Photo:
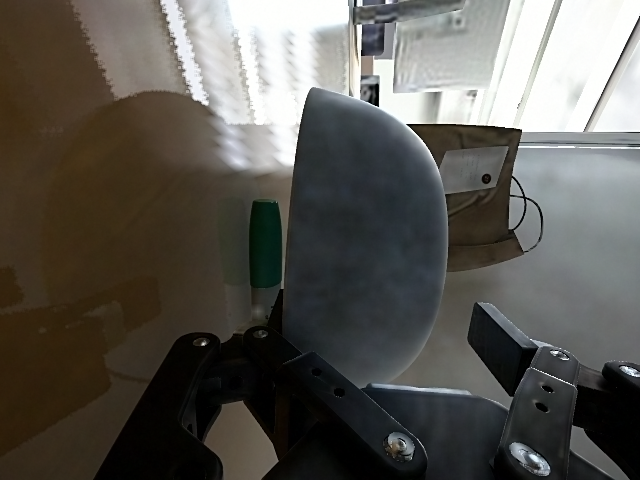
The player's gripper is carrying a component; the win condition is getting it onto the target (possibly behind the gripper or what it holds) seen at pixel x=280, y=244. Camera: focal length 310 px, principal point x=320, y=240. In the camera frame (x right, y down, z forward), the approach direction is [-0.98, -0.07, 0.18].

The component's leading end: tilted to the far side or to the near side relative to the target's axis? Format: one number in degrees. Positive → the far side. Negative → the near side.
-9

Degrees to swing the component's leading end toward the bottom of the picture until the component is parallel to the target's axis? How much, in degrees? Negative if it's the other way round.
0

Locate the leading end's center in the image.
x=304, y=246

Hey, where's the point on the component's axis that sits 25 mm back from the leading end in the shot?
x=344, y=249

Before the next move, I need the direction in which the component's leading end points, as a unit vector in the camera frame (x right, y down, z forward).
[-1.00, -0.08, 0.02]

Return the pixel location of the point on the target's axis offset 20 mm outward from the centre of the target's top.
x=311, y=246

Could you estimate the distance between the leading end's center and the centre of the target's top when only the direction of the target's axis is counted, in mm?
15.2

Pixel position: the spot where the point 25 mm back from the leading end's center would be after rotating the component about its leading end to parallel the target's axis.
x=344, y=248

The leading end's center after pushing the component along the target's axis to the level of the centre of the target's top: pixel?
x=280, y=244
